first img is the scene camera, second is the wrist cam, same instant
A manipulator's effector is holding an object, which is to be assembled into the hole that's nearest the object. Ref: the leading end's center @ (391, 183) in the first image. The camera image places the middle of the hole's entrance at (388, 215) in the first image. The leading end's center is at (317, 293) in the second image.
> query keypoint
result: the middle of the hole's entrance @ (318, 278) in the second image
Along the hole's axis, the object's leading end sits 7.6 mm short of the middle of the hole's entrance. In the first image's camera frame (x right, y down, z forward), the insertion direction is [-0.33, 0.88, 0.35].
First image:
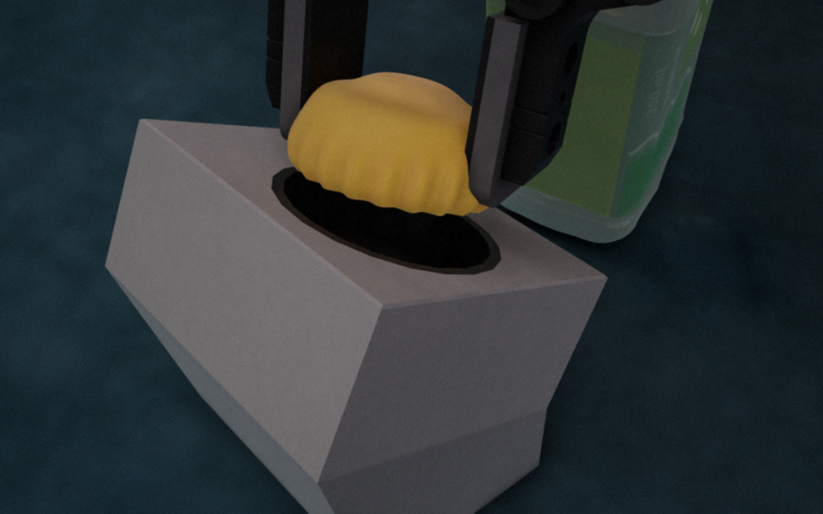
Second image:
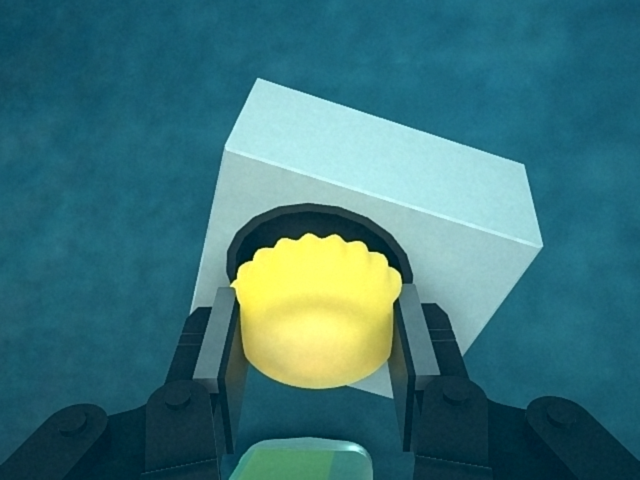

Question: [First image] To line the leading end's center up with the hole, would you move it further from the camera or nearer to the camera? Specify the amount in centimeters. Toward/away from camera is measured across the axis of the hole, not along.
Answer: 0.14 cm further

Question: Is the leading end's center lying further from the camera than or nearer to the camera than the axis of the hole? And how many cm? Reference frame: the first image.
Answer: 0.14 cm nearer

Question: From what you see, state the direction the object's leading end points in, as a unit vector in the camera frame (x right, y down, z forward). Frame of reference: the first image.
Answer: [-0.21, 0.93, 0.31]

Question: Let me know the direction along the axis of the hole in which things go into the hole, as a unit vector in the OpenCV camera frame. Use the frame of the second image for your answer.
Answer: [0.13, -0.64, 0.76]

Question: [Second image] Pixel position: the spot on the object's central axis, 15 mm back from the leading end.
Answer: (317, 336)

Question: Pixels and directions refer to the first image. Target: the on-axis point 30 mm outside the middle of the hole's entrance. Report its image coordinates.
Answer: (434, 86)

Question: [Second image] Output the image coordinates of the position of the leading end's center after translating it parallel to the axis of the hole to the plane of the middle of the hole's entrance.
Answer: (321, 274)

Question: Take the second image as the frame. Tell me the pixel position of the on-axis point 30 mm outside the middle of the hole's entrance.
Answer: (301, 363)

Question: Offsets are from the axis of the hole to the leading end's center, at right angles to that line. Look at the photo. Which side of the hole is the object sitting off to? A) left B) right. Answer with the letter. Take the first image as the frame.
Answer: A

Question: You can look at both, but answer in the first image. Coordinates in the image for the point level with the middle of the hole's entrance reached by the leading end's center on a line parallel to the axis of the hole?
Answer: (380, 215)

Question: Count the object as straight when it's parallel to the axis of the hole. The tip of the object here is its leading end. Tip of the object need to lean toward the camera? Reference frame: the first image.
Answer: No

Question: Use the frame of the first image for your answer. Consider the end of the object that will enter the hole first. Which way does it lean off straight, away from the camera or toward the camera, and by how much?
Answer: Toward the camera, 3°

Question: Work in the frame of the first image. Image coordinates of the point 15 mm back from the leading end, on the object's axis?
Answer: (406, 115)

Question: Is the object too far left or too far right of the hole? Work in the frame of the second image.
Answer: right

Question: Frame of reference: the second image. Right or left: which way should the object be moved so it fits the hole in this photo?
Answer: left
